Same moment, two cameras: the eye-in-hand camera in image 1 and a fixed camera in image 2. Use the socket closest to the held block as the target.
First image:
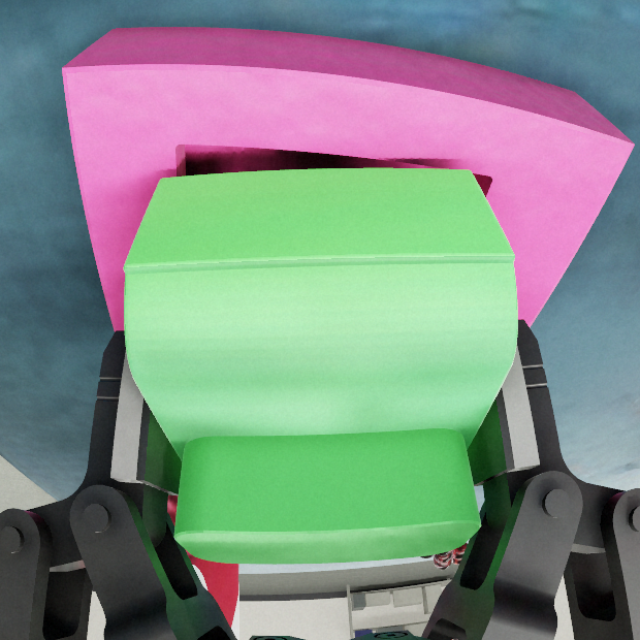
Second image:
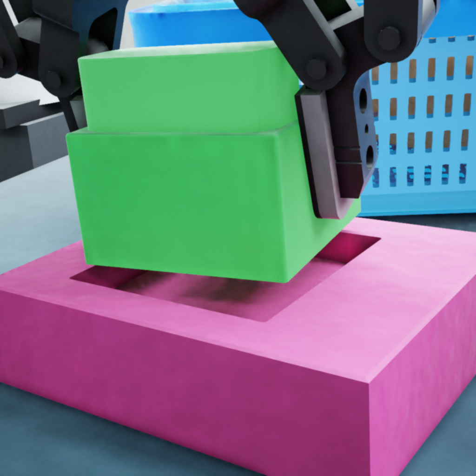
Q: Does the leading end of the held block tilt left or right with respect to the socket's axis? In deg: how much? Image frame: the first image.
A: 1 degree right

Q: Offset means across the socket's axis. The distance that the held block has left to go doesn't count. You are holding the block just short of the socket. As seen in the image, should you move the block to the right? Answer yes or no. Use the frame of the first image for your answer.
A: Yes

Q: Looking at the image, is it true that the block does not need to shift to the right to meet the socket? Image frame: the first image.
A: No

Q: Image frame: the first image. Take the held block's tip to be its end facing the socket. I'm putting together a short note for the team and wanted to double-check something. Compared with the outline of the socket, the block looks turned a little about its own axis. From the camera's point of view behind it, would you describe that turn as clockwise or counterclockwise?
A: Counterclockwise

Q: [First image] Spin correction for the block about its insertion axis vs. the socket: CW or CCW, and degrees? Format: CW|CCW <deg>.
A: CW 9

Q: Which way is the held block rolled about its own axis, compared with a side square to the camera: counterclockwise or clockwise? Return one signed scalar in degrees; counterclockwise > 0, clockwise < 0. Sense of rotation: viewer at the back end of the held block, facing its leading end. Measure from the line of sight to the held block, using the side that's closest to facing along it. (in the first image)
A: -1

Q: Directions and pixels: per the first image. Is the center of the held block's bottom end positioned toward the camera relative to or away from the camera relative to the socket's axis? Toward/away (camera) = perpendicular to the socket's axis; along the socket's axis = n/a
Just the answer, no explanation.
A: toward

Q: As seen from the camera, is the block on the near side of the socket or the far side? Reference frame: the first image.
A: near
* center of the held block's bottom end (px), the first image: (318, 285)
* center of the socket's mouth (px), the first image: (320, 276)
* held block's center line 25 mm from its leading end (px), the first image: (322, 373)
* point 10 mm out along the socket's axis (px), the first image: (322, 306)
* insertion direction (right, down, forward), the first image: [-0.06, -0.73, 0.68]
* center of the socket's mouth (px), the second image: (229, 257)
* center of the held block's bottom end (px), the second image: (230, 235)
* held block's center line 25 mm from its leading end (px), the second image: (222, 154)
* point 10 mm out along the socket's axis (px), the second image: (227, 225)
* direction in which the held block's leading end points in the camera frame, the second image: [0.09, 0.94, 0.32]
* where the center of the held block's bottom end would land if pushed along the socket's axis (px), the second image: (231, 254)
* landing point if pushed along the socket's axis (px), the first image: (317, 268)

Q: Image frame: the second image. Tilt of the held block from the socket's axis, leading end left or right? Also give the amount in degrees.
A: 1 degree right

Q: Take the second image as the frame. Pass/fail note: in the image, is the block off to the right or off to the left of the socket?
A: Off to the right
